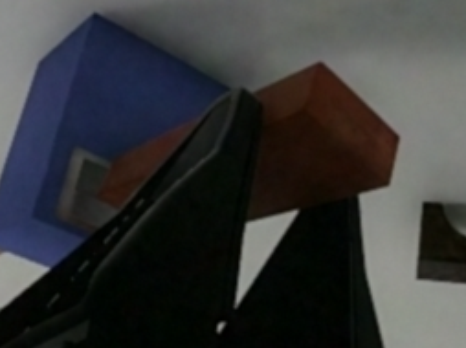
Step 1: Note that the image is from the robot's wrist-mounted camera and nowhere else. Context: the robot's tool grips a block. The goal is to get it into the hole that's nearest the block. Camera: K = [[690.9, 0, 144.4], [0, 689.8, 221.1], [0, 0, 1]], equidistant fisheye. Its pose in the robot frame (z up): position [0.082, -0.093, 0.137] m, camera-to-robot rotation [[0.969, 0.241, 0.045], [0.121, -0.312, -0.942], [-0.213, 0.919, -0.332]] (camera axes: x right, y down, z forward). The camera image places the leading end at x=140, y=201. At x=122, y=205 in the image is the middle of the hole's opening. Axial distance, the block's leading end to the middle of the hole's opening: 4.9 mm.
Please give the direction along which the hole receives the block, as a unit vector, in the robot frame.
[-0.44, -0.90, 0.00]
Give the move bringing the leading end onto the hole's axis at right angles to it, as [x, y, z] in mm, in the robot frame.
[-3.1, 1.5, 1.8]
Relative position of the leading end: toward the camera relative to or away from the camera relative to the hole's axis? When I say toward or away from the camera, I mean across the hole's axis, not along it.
Away
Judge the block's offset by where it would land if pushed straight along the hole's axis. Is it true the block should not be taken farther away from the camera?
Yes
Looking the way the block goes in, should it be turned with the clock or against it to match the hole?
Against it
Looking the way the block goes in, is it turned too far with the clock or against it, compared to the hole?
With it
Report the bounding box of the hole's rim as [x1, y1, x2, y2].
[67, 157, 171, 252]
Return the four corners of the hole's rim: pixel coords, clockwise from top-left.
x=83, y=157, x=171, y=197, x=159, y=252, x=67, y=214
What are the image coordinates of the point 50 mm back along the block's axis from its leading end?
x=244, y=164
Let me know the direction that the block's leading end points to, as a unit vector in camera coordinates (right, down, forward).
[-0.54, 0.17, 0.83]
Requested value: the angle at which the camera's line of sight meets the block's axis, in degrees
34°
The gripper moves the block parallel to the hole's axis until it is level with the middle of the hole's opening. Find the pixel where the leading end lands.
x=132, y=204
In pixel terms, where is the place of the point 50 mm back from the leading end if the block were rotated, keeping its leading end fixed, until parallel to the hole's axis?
x=243, y=162
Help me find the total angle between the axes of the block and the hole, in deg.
1°
